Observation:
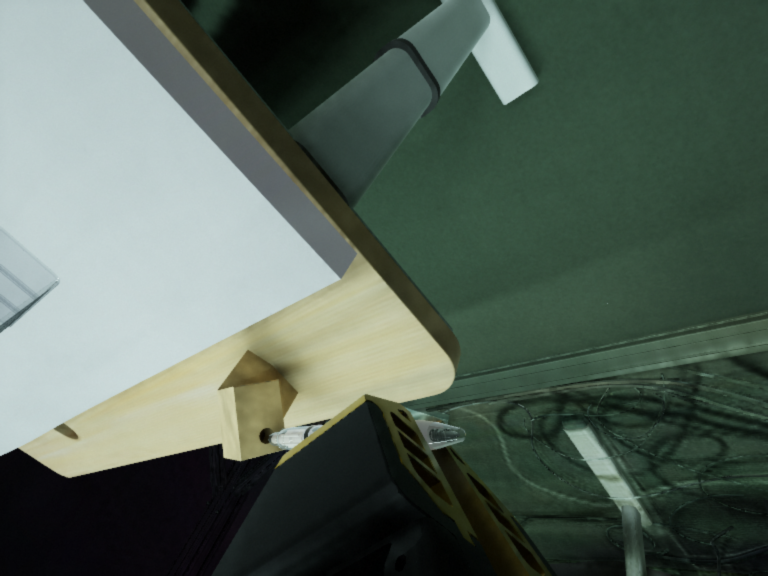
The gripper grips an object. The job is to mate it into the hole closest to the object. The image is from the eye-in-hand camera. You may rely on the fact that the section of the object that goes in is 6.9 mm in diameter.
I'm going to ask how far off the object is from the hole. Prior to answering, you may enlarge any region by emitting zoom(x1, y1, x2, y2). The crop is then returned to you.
zoom(220, 380, 320, 480)
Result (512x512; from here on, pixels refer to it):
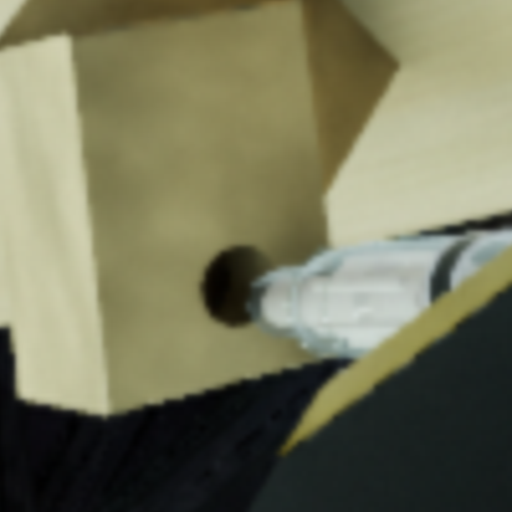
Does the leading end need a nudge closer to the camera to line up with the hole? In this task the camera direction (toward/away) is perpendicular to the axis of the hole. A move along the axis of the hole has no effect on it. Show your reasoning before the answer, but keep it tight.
Leading end at (276, 302), hole at (239, 286)
Gap along the axis ≈ 1.1 mm
Pushed straight in, it lands at (272, 302)
Its miss has a component of 35.1 px farther from the camera
Scale that way ≈ 9.02 px/mm
Offset = 35.1 / 9.02 = 3.9 mm
Answer: yes
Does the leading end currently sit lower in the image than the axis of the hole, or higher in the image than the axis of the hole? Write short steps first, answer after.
Leading end at (276, 302), hole at (239, 286)
Gap along the axis ≈ 1.1 mm
Pushed straight in, it lands at (272, 302)
Its miss has a component of 14.4 px down in the image
Scale that way ≈ 9.99 px/mm
Offset = 14.4 / 9.99 = 1.4 mm
Answer: lower
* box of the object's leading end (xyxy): [246, 269, 306, 335]
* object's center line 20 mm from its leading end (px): (349, 300)
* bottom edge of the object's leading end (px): (272, 335)
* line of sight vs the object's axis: 21°
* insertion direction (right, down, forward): [-0.56, 0.25, 0.79]
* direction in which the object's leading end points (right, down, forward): [-0.56, 0.28, 0.78]
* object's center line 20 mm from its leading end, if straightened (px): (349, 306)
